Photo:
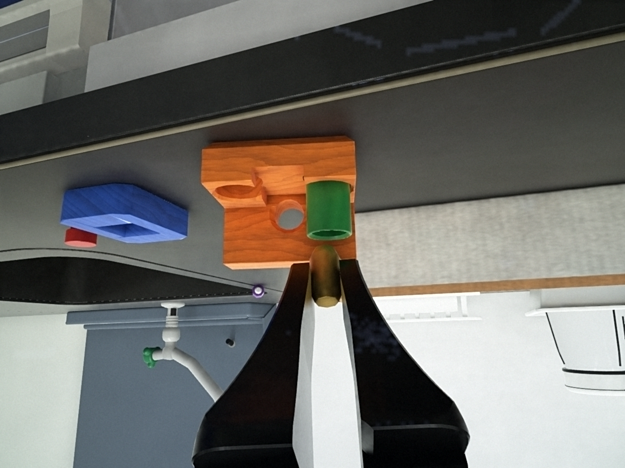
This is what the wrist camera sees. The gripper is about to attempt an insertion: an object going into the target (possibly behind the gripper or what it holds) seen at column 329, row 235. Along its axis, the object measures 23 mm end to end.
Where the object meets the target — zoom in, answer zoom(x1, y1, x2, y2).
zoom(270, 200, 390, 320)
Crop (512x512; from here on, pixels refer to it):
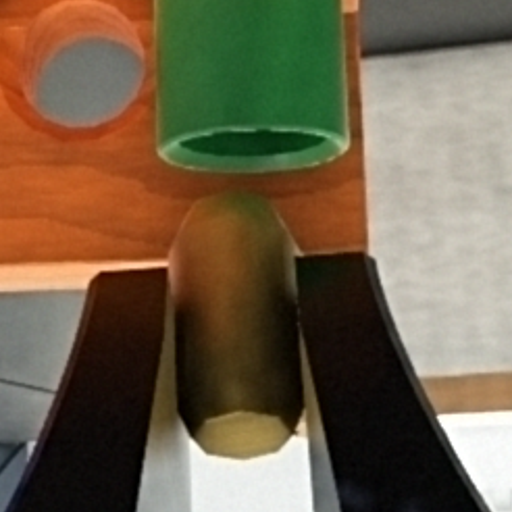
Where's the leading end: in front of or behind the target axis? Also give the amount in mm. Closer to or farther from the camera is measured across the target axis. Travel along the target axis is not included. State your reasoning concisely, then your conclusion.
Leading end at (231, 216), target at (252, 151)
Gap along the axis ≈ 6.5 mm
Pushed straight in, it lands at (229, 148)
Its miss has a component of 4.1 px toward the viewer
Scale that way ≈ 2.49 px/mm
Offset = 4.1 / 2.49 = 1.6 mm
=> 1.6 mm in front
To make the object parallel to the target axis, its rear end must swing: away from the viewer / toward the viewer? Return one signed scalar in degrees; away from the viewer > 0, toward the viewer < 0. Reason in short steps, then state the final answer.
If it were straight, the object would be seen about 79° from end-on
It's seen about 54° from end-on
Its rear end leans 79 - 54 = 25° toward the viewer, so its leading end points away from the viewer
=> +25
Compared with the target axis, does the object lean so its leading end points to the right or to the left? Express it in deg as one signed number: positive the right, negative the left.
-1
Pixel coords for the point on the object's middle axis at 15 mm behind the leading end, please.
(238, 356)
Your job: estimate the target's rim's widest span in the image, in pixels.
162
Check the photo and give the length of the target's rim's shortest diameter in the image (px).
38
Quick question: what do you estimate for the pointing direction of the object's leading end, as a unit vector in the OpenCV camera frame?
[-0.02, -0.79, 0.61]
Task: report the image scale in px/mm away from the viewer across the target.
2.5
